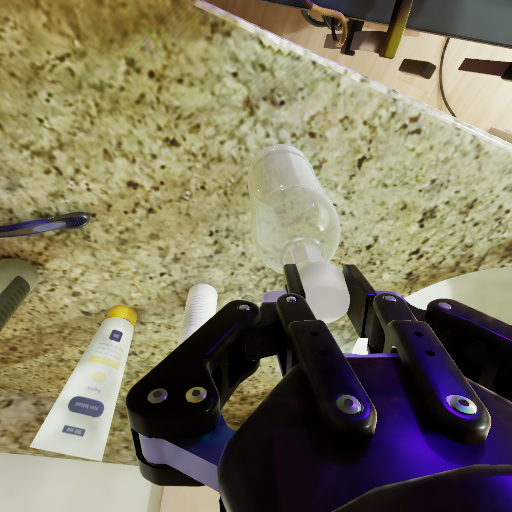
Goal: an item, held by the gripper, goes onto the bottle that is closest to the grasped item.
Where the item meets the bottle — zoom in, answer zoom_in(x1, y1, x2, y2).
zoom_in(260, 230, 380, 350)
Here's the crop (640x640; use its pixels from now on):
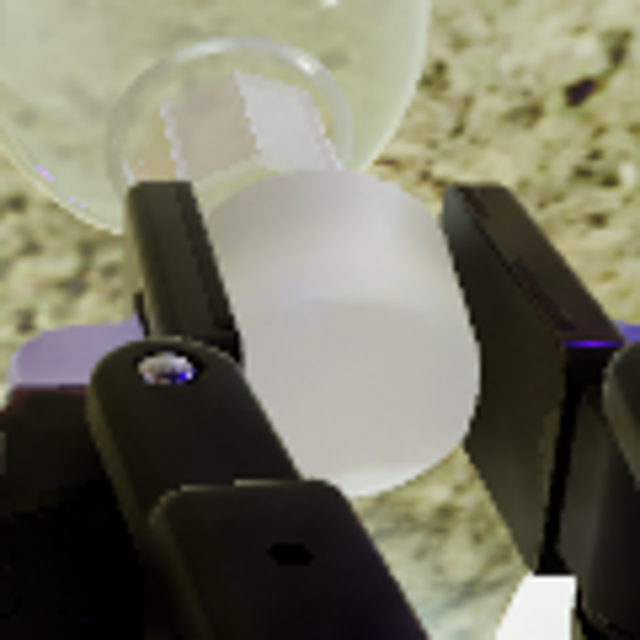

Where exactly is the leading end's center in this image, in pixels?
(310, 276)

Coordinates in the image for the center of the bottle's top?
(257, 243)

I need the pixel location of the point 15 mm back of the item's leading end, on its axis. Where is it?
(332, 379)

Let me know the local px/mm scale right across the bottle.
9.7

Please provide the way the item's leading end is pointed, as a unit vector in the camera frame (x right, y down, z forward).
[0.02, -0.58, 0.81]

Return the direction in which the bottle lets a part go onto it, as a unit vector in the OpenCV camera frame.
[-0.05, -0.57, 0.82]

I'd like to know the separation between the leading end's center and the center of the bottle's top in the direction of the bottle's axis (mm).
4 mm

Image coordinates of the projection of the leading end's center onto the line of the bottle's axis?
(264, 269)

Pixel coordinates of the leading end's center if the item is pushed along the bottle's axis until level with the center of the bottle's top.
(301, 250)

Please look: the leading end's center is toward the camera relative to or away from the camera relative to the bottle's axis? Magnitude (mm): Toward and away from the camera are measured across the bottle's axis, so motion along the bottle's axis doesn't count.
away, 3 mm

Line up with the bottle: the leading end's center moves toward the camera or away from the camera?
toward

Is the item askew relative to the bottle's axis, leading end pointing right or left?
right
